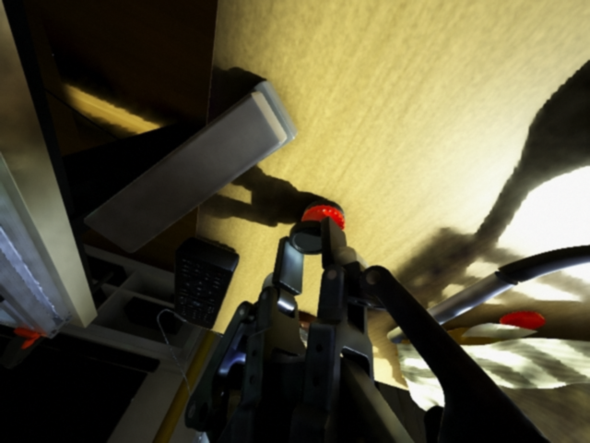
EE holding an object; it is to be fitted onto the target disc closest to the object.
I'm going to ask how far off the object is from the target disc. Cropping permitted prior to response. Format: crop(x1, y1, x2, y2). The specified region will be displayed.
crop(250, 180, 370, 300)
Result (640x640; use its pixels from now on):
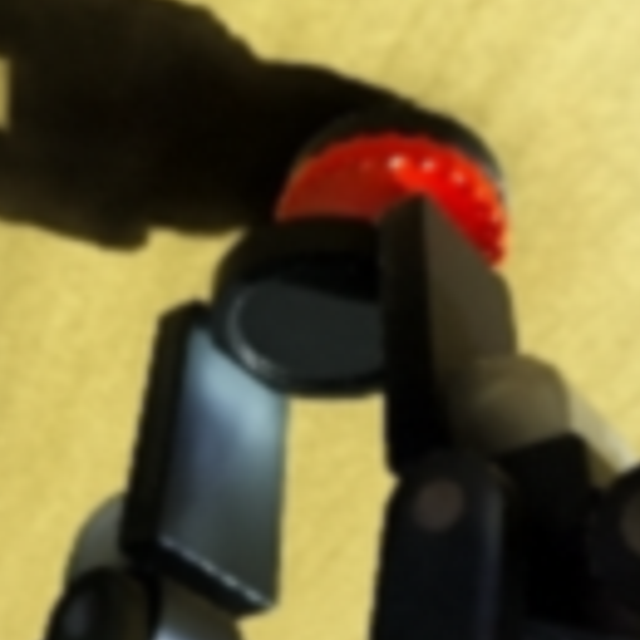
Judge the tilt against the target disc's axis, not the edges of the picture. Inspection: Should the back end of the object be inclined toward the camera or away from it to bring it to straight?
The back end should be inclined 7.8° toward the camera.
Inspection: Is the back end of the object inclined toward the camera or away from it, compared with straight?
The back end is inclined 7.8° away from the camera.
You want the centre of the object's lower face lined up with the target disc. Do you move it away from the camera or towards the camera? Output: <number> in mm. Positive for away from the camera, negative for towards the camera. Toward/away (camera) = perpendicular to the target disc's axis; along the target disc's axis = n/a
-3
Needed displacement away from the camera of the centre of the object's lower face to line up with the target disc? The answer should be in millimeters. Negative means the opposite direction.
-3
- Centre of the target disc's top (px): [387, 252]
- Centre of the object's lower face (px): [327, 294]
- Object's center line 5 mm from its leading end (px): [327, 323]
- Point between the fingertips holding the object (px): [326, 291]
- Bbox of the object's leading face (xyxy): [211, 212, 446, 364]
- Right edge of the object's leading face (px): [446, 297]
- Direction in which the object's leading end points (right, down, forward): [0.07, -0.71, 0.70]
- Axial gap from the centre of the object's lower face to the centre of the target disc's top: 6 mm
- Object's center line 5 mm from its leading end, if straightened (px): [325, 319]
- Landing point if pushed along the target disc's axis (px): [330, 266]
